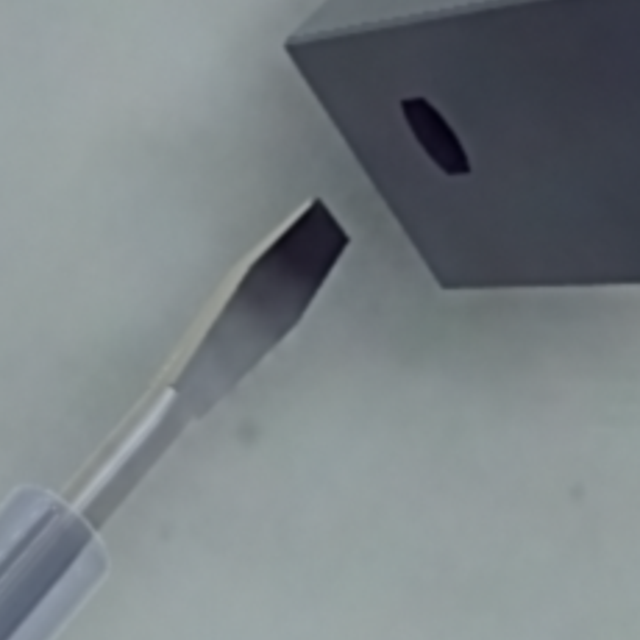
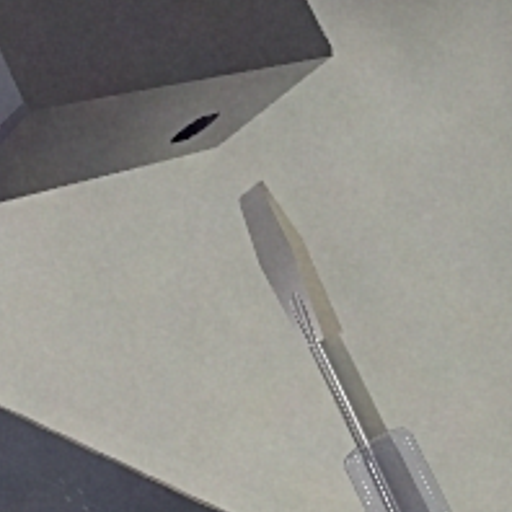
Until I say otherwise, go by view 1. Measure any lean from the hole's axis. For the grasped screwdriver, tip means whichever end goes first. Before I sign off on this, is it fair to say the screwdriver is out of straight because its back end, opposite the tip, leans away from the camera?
No

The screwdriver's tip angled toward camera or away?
away

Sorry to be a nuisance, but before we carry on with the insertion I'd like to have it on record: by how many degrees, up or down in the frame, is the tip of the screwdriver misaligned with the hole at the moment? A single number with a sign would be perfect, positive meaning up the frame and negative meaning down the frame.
+4°

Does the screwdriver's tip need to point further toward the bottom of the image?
Yes

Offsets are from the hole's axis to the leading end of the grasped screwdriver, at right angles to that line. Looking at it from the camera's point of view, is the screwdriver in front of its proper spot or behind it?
behind

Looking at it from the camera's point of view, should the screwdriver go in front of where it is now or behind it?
front

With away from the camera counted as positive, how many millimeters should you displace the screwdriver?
-2.4 mm
